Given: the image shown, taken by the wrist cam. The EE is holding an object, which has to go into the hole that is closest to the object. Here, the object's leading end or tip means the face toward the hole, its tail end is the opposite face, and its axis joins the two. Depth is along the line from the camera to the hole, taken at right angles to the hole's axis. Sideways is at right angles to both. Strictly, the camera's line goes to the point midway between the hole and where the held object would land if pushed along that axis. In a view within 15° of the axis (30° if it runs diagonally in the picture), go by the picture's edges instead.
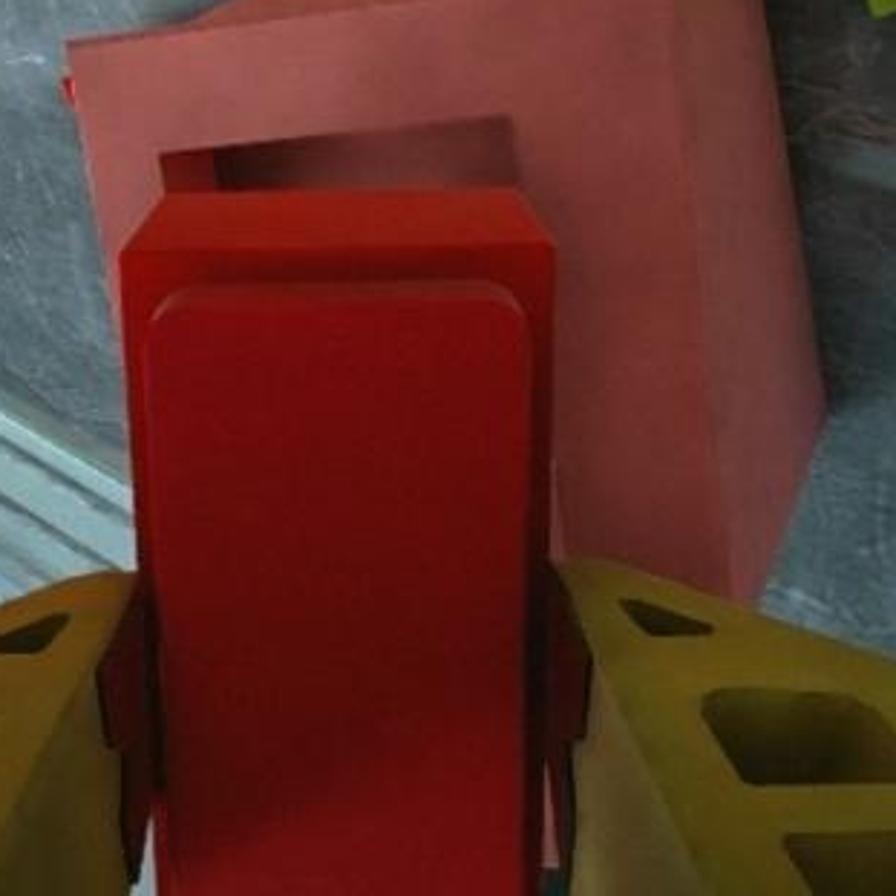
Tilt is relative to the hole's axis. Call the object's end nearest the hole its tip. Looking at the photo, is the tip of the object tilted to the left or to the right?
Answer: To the left.
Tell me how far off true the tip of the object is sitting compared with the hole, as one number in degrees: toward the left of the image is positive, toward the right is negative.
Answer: 13.0°
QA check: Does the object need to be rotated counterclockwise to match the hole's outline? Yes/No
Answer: Yes
